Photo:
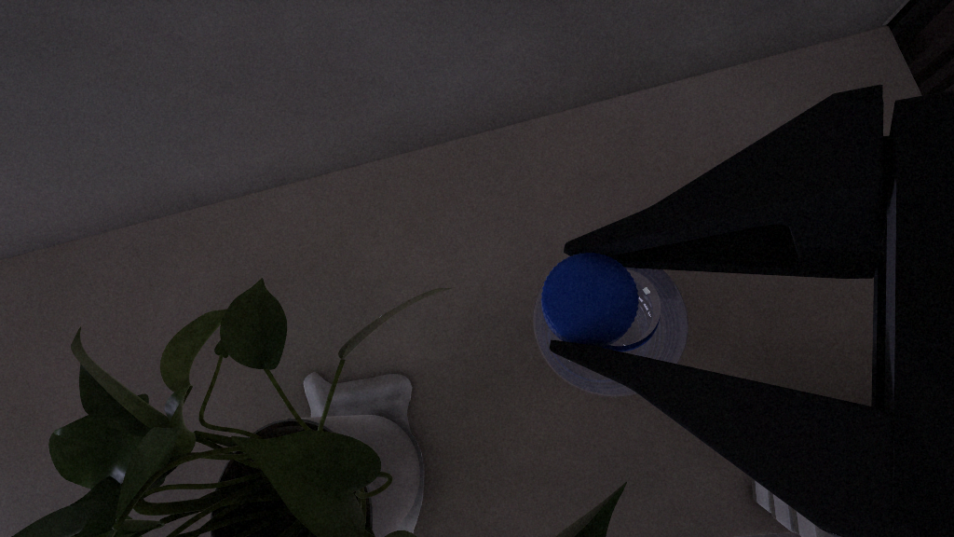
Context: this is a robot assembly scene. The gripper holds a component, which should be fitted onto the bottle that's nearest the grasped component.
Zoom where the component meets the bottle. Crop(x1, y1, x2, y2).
crop(460, 200, 730, 470)
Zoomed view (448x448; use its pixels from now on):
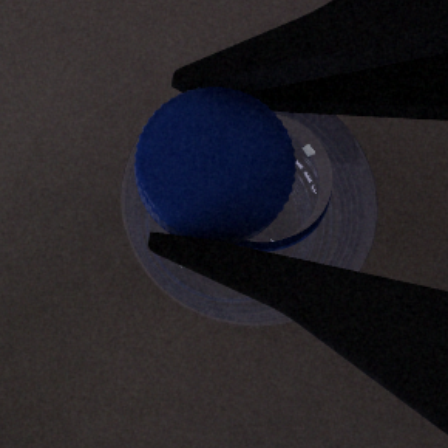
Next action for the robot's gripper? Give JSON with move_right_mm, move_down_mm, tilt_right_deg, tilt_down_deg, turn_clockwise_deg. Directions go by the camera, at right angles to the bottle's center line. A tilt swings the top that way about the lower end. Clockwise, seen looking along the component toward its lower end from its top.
{"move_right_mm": 10.5, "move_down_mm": 0.6, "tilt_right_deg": -1, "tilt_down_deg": 0, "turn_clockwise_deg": 0}
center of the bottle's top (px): (264, 175)
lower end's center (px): (210, 170)
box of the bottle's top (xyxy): [199, 113, 331, 239]
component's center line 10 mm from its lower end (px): (213, 163)
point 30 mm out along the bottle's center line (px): (284, 151)
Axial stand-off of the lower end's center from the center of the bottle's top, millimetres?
Hard to tell from nearly end-on: roughly 0 to 12 mm. A side view would settle it.
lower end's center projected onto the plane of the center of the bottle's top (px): (209, 173)
